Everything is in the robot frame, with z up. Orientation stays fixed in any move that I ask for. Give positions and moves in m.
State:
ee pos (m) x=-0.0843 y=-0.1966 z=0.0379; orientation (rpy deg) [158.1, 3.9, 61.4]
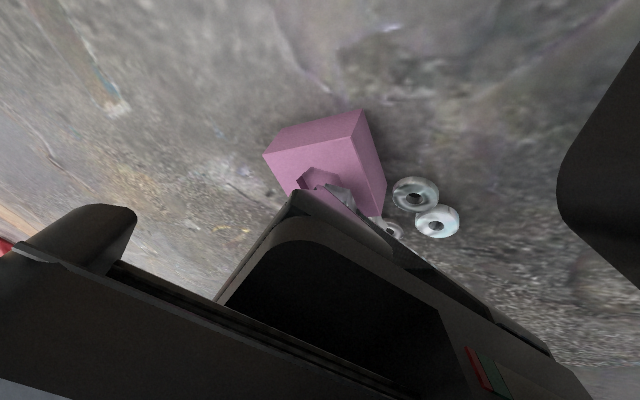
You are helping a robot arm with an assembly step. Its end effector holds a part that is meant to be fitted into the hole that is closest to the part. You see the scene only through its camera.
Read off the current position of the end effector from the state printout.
x=-0.0843 y=-0.1966 z=0.0379
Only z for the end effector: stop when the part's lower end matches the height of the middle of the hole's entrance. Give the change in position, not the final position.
x=0.0000 y=0.0000 z=-0.0027
